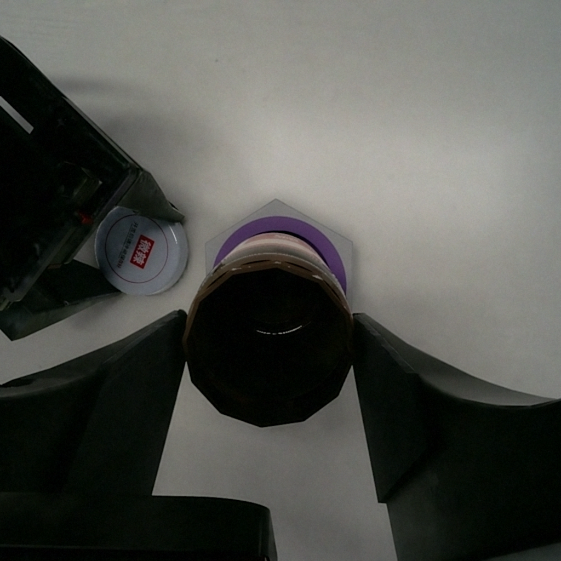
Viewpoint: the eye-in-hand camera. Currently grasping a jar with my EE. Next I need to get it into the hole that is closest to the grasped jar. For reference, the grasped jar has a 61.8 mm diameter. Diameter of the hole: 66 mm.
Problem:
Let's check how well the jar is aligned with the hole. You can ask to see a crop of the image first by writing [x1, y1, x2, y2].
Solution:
[150, 180, 390, 420]
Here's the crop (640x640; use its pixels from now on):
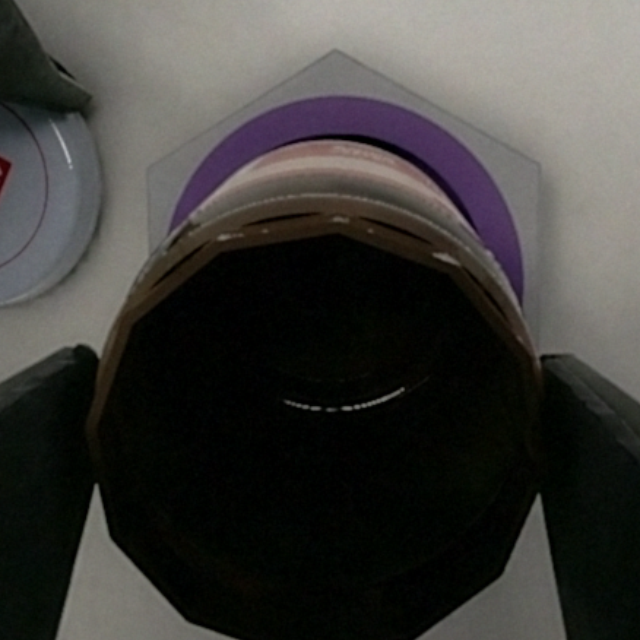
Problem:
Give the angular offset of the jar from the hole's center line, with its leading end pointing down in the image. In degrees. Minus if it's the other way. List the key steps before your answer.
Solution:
Leading end at [329, 286]
50 mm back along its center line: [325, 348]
If it were straight, that would be at [269, 322]
The difference has a component of 25.4 px down in the image
At about 6.0 px/mm, that's 25.4 / 6.0 = 4.2 mm
Its tail end leans asin(4.2 / 50) = 5° that way, so its leading end points up in the image
=> -5
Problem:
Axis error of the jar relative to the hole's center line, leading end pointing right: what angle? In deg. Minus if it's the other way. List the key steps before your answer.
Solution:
Leading end at [329, 286]
50 mm back along its center line: [325, 348]
If it were straight, that would be at [269, 322]
The difference has a component of 54.2 px right
At about 5.92 px/mm, that's 54.2 / 5.92 = 9.2 mm
Its tail end leans asin(9.2 / 50) = 11° that way, so its leading end points left
=> -11
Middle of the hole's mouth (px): [337, 281]
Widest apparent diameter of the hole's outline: 295 px
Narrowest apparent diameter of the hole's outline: 286 px
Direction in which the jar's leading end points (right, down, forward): [0.00, -0.19, 0.98]
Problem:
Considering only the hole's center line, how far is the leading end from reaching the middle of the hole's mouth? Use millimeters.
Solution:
Hard to tell when looking along the axis: probably 2 to 26 mm. A look from the side would settle it.
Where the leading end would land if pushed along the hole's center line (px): [340, 279]
